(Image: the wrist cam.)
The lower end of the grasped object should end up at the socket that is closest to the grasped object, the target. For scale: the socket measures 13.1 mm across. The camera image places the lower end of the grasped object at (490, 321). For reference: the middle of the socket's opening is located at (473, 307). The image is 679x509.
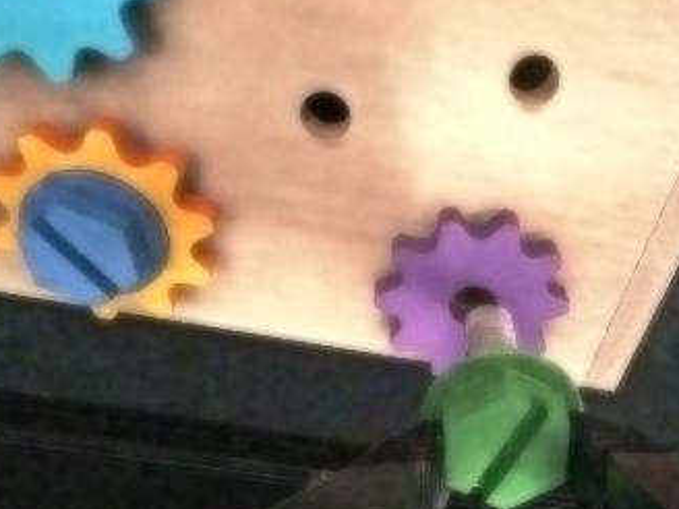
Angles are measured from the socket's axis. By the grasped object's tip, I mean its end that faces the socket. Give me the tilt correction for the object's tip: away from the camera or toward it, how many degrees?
Toward the camera, 9°
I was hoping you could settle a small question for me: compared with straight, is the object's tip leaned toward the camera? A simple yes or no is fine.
No
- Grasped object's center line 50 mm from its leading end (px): (506, 429)
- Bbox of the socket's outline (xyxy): [449, 286, 497, 326]
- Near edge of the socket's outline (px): (470, 286)
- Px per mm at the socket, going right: 3.6
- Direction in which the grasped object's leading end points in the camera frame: [-0.04, -0.47, 0.88]
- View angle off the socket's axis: 35 deg
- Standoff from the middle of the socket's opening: 7.2 mm
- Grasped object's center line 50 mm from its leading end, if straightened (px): (511, 459)
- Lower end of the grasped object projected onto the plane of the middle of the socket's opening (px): (488, 306)
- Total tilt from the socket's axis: 9 deg
